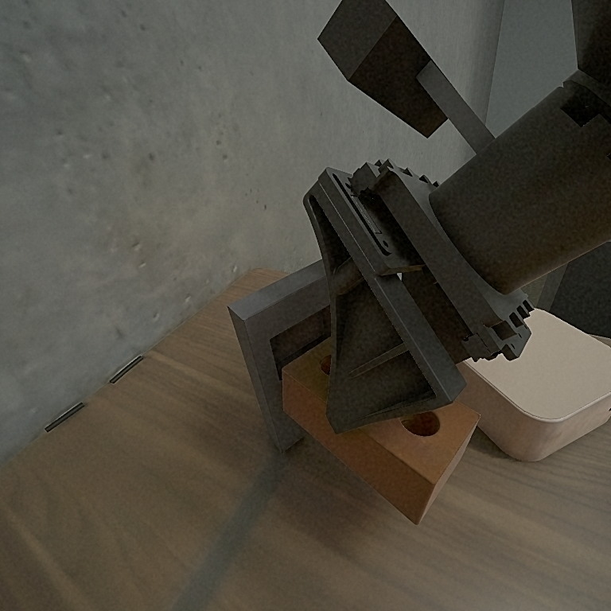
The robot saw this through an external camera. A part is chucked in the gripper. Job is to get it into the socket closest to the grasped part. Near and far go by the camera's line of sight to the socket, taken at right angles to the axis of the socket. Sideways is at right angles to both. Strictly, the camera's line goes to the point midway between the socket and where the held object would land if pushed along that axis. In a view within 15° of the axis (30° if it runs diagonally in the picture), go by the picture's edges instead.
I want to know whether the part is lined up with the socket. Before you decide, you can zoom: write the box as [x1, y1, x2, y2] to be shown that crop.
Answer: [190, 220, 500, 530]
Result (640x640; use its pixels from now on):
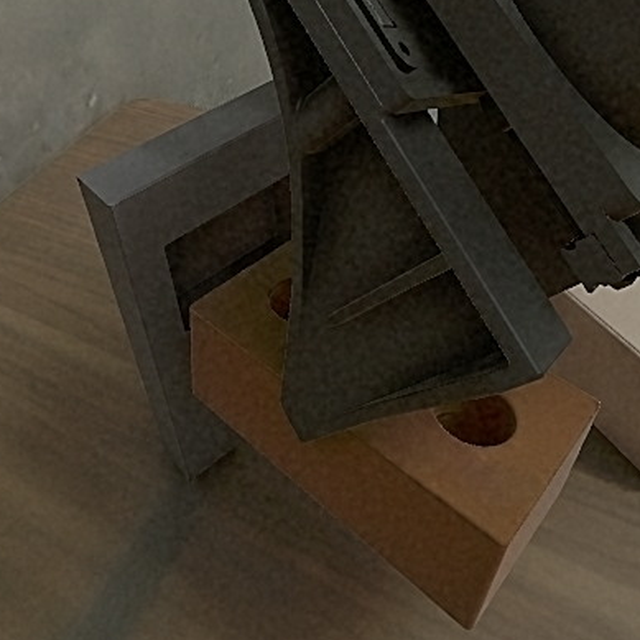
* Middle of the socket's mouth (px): (241, 250)
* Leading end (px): (248, 309)
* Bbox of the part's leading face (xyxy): [187, 229, 303, 392]
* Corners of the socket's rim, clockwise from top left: (163, 246), (297, 168), (304, 254), (185, 332)
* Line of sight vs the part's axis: 60.7°
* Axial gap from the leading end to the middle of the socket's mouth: 0.0100 m
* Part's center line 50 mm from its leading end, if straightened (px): (355, 403)
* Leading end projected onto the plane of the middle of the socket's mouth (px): (230, 293)
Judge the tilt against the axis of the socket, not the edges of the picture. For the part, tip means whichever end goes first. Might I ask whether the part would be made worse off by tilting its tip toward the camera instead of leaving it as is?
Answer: Yes
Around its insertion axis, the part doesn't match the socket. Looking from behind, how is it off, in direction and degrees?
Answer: Clockwise by 8.3°
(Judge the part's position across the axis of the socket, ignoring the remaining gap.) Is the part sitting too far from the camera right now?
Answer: Yes
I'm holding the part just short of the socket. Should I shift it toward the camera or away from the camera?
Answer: I should shift it toward the camera.
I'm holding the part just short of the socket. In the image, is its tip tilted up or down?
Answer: Down
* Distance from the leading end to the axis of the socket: 0.0171 m
